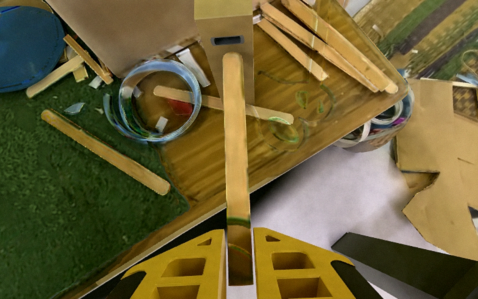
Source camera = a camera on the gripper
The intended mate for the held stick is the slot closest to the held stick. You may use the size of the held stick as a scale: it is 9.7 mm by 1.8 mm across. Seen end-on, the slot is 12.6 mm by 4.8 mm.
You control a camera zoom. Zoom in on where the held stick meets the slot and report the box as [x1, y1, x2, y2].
[180, 0, 280, 100]
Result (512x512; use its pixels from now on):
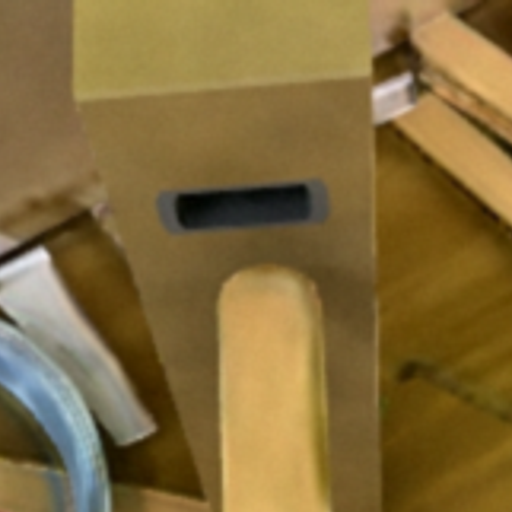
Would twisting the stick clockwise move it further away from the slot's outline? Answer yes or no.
Yes
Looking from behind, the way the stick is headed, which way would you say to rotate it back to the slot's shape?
Counterclockwise.
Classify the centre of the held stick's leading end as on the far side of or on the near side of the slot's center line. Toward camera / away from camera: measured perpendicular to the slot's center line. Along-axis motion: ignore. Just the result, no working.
far side
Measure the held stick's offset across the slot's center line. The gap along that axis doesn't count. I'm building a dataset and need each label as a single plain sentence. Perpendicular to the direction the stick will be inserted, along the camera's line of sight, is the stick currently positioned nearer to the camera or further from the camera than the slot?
It is positioned further from the camera.
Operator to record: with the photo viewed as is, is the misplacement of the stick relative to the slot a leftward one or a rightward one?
Rightward
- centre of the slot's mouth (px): [243, 207]
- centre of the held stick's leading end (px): [268, 267]
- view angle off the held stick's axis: 54°
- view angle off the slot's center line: 52°
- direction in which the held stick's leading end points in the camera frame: [-0.04, -0.97, 0.23]
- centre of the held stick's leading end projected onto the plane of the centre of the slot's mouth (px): [267, 235]
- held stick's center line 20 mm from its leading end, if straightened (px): [274, 460]
